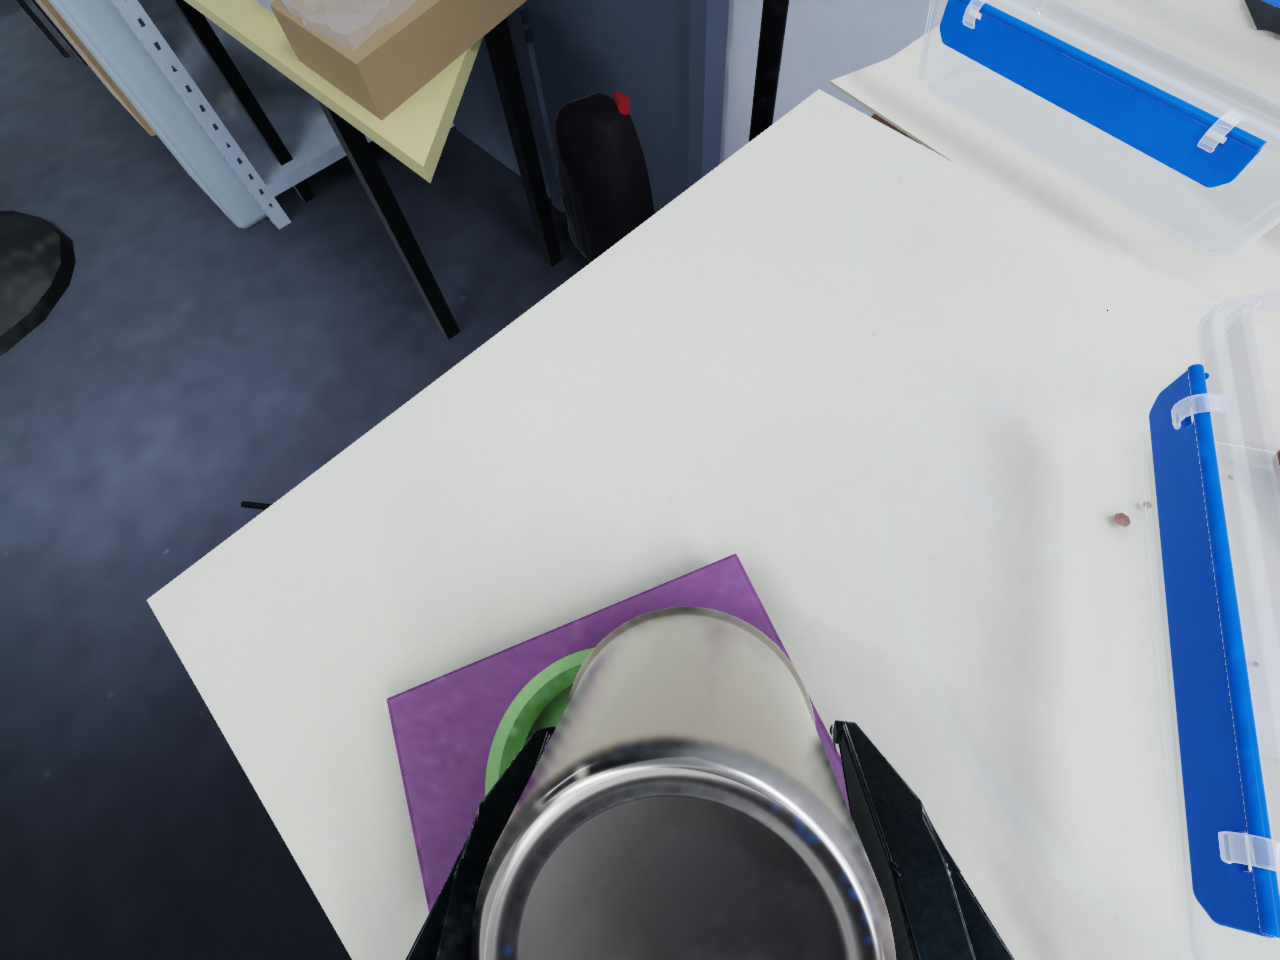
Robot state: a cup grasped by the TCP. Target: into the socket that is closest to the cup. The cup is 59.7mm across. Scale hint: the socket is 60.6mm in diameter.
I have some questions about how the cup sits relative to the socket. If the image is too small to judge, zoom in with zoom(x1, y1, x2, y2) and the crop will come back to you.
zoom(400, 270, 1090, 960)
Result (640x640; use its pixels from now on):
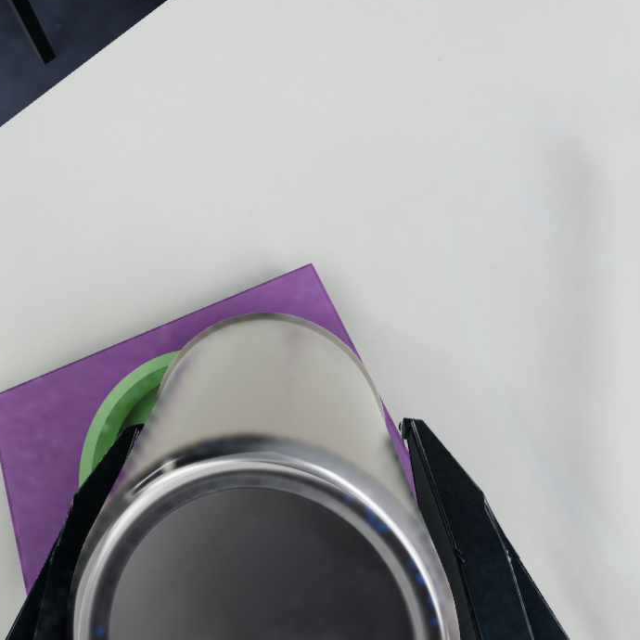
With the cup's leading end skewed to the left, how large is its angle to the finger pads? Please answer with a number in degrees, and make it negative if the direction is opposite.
1
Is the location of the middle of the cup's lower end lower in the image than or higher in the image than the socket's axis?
higher
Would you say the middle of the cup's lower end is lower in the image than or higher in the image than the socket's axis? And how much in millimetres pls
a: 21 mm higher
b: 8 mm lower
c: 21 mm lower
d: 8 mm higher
d
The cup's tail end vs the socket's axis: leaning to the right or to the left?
left
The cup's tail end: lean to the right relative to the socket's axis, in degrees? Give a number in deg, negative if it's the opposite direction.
-2
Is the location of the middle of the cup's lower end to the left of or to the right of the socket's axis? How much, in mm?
21 mm right
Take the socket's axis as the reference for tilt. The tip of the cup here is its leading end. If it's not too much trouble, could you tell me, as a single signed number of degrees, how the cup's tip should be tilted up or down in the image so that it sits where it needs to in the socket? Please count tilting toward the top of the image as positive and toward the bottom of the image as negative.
-22°
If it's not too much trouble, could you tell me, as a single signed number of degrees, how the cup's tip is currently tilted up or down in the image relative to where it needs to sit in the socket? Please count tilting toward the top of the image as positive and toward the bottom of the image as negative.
+22°
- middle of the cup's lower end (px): (267, 429)
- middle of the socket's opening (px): (194, 467)
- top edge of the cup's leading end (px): (261, 311)
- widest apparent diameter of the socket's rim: 233 px
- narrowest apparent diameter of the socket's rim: 207 px
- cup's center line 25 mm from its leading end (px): (265, 468)
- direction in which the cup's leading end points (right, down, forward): [0.09, 0.08, 0.99]
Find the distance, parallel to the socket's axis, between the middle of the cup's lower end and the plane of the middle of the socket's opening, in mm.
Can't tell exactly when looking along the axis: probably 11 to 31 mm. A side view would help.
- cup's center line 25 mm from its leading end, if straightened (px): (268, 420)
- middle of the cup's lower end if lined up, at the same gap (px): (184, 465)
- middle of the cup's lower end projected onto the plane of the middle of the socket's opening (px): (266, 435)
